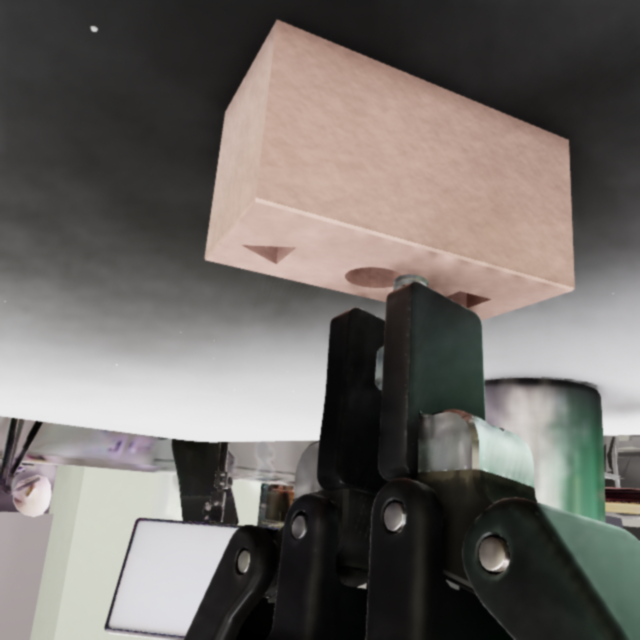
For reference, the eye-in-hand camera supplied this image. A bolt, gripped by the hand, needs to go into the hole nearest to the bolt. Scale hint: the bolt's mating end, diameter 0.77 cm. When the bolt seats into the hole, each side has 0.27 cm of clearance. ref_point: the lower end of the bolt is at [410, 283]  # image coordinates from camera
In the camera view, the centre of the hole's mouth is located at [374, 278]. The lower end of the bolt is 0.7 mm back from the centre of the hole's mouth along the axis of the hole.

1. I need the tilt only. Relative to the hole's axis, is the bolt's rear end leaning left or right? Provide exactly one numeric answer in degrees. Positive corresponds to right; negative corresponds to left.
-1

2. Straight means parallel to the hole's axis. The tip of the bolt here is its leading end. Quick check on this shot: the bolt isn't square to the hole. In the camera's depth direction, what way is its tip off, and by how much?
Away from the camera, 10°

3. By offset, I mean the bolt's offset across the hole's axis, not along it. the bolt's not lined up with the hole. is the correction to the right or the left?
to the left

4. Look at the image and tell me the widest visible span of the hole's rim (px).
59

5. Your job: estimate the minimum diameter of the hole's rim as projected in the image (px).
21

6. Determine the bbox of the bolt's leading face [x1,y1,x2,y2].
[393, 274, 428, 291]

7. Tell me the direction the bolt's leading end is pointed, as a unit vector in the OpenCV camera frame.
[0.11, -0.90, 0.43]

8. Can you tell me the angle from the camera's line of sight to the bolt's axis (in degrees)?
60

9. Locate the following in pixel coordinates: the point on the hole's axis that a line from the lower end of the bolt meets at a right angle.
[374, 281]

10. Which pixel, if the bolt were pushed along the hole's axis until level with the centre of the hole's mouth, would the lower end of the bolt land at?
[411, 280]

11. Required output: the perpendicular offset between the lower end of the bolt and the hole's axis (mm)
8
